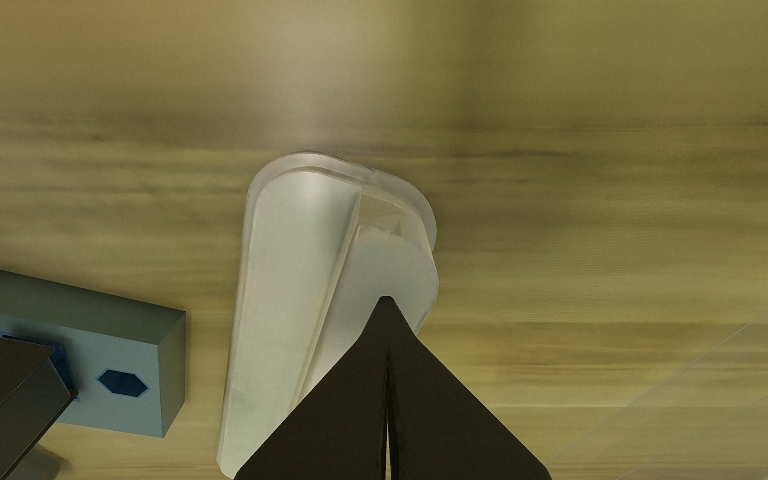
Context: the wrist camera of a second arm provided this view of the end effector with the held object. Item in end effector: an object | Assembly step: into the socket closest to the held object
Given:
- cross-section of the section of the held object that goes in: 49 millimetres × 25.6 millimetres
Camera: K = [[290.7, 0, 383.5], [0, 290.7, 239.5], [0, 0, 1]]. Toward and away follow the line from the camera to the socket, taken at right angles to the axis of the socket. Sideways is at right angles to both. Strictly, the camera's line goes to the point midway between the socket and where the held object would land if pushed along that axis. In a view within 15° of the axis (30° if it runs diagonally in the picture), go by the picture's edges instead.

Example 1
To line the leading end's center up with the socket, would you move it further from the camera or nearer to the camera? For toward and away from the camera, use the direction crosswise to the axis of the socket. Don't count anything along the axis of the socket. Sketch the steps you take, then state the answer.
Leading end at (43, 364), socket at (42, 369)
Gap along the axis ≈ 2.4 mm
Pushed straight in, it lands at (47, 361)
Its miss has a component of 10.9 px nearer to the camera
Scale that way ≈ 1.11 px/mm
Offset = 10.9 / 1.11 = 9.8 mm
Answer: further
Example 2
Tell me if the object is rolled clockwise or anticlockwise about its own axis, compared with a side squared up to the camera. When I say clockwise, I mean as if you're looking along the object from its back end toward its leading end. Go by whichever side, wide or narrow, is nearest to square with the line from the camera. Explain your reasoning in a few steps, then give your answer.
Across its leading end, its midline runs from (15, 360) to (70, 369)
Square to the camera, that would run from (15, 354) to (69, 374)
So it's rolled about 32° anticlockwise
Answer: anticlockwise
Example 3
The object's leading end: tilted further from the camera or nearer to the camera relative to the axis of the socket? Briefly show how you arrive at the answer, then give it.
Leading end at (43, 364)
10 mm back along its center line: (24, 383)
If it were straight, that would be at (23, 382)
The difference has a component of 1.0 px further from the camera
At about 1.14 px/mm, that's 1.0 / 1.14 = 0.9 mm
Its back end leans asin(0.9 / 10) = 5° that way, so its leading end points nearer to the camera
Answer: nearer
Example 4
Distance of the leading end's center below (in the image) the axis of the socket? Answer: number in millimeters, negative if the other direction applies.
-1.5
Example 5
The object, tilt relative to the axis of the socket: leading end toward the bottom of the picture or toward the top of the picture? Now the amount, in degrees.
4° up
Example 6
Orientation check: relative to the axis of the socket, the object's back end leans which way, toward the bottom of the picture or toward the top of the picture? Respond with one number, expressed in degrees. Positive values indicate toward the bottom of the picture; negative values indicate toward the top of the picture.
4
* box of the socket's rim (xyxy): [1, 334, 77, 399]
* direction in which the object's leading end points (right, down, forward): [0.02, -0.59, 0.81]
